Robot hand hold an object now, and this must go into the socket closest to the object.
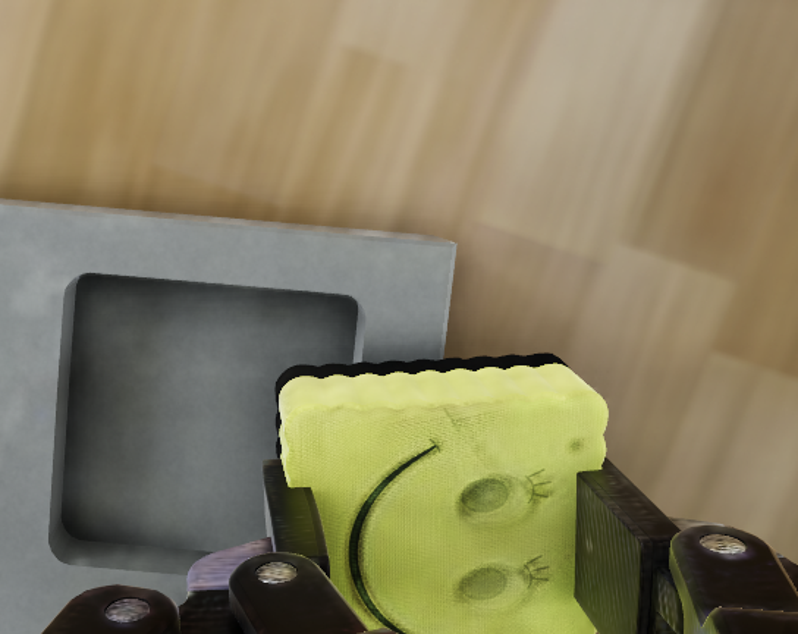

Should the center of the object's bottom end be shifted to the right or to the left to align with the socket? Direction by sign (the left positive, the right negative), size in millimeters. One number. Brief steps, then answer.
Leading end at (419, 495), socket at (204, 433)
Gap along the axis ≈ 4.5 mm
Pushed straight in, it lands at (415, 486)
Its miss has a component of 195.7 px to the right
Scale that way ≈ 5.5 px/mm
Offset = 195.7 / 5.5 = 35.6 mm
Final answer: +35.6

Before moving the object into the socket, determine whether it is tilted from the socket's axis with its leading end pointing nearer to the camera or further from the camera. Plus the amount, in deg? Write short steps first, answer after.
Leading end at (419, 495)
20 mm back along its center line: (445, 549)
If it were straight, that would be at (441, 537)
The difference has a component of 12.9 px further from the camera
At about 6.03 px/mm, that's 12.9 / 6.03 = 2.1 mm
Its back end leans asin(2.1 / 20) = 6° that way, so its leading end points nearer to the camera
Final answer: 6 deg nearer

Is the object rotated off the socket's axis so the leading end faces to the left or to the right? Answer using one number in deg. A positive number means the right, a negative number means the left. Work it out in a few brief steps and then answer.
Leading end at (419, 495)
20 mm back along its center line: (445, 549)
If it were straight, that would be at (441, 537)
The difference has a component of 2.0 px to the right
At about 6.38 px/mm, that's 2.0 / 6.38 = 0.3 mm
Its back end leans asin(0.3 / 20) = 1° that way, so its leading end points to the left
Final answer: -1

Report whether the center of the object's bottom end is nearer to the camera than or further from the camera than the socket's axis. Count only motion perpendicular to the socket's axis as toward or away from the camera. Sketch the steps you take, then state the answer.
Leading end at (419, 495), socket at (204, 433)
Gap along the axis ≈ 4.5 mm
Pushed straight in, it lands at (415, 486)
Its miss has a component of 94.6 px further from the camera
Scale that way ≈ 5.31 px/mm
Offset = 94.6 / 5.31 = 17.8 mm
Final answer: further

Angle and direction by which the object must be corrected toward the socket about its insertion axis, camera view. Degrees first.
7° clockwise

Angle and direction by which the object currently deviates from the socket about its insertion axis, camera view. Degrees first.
7° counterclockwise

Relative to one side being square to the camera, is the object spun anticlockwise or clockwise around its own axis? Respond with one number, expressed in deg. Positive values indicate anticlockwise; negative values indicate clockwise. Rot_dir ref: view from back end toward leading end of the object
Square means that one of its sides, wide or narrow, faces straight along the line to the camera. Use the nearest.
-24
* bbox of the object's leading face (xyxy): [272, 349, 567, 630]
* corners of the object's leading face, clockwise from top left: (272, 364), (567, 349), (555, 616), (281, 630)
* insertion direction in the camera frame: [0.01, -0.15, 0.99]
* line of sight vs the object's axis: 27 deg
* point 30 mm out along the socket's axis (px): (194, 486)
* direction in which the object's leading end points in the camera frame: [-0.02, -0.25, 0.97]
